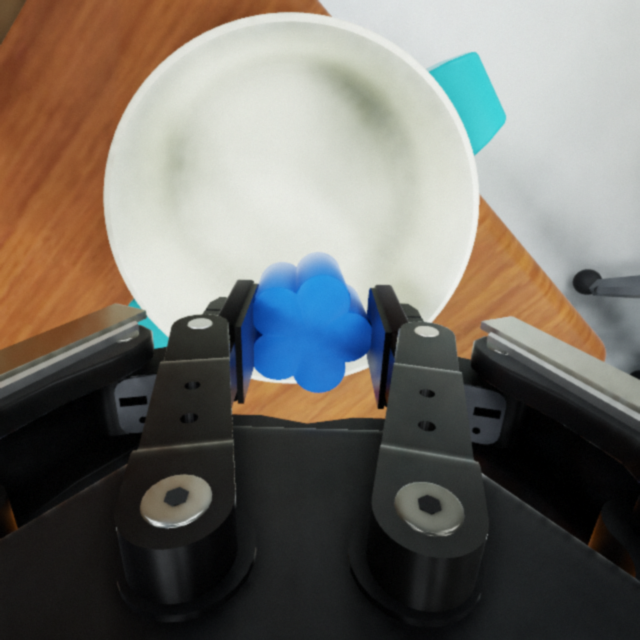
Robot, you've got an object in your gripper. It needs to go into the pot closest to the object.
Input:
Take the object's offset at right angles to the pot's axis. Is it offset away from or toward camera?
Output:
Away
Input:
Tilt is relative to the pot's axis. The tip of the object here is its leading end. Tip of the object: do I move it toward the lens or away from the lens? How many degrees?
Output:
Toward the lens, 9°
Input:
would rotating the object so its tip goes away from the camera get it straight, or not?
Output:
no
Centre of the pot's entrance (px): (297, 234)
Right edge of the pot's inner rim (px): (471, 219)
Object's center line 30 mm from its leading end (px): (308, 330)
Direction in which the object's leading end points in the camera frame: [-0.04, -0.33, 0.94]
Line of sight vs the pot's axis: 18°
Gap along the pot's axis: 6.8 mm
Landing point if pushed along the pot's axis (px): (306, 294)
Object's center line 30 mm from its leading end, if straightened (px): (311, 344)
